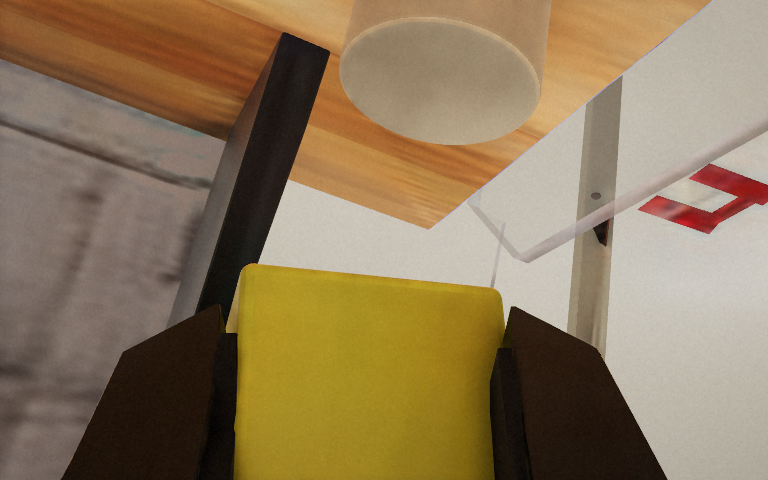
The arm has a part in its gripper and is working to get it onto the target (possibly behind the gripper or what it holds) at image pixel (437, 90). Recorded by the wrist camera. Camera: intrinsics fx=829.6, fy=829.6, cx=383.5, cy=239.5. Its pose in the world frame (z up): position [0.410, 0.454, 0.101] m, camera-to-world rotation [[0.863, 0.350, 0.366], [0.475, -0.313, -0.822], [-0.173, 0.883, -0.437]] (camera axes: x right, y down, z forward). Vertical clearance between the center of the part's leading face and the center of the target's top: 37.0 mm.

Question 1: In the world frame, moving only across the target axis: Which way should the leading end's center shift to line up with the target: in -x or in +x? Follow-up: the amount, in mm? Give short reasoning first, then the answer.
Move right ≈ 5.7 mm, along [0.91, 0.41, 0.00]
Move away from the camera ≈ -0.4 mm, along [0.41, -0.91, 0.00]
x: 5.7 × 0.91 + -0.4 × 0.41 = 5.0 mm
=> +x, 5.0 mm

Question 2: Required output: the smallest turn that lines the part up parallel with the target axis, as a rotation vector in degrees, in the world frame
[9, -8, 0]

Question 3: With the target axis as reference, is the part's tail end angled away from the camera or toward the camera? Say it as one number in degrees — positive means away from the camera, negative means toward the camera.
-5

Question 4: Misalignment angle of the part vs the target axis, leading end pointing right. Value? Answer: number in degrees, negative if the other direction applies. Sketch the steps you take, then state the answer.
Leading end at (346, 327)
10 mm back along its center line: (347, 406)
If it were straight, that would be at (330, 406)
The difference has a component of 17.0 px right
At about 8.59 px/mm, that's 17.0 / 8.59 = 2.0 mm
Its tail end leans asin(2.0 / 10) = 12° that way, so its leading end points left
=> -12

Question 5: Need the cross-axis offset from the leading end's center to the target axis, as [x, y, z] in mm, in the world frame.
[5.1, 2.7, 0.0]

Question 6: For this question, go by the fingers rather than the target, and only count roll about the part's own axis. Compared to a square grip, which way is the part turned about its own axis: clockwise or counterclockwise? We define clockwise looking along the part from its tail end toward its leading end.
Clockwise

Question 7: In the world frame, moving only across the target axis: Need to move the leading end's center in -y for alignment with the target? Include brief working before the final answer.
Move right ≈ 5.7 mm, along [0.91, 0.41, 0.00]
Move away from the camera ≈ -0.4 mm, along [0.41, -0.91, 0.00]
y: 5.7 × 0.41 + -0.4 × -0.91 = 2.7 mm
=> No
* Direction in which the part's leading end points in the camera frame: [-0.03, -0.86, 0.51]
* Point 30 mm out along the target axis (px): (402, 282)
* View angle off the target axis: 53°
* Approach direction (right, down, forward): [0.17, -0.88, 0.44]
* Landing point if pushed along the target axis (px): (397, 84)
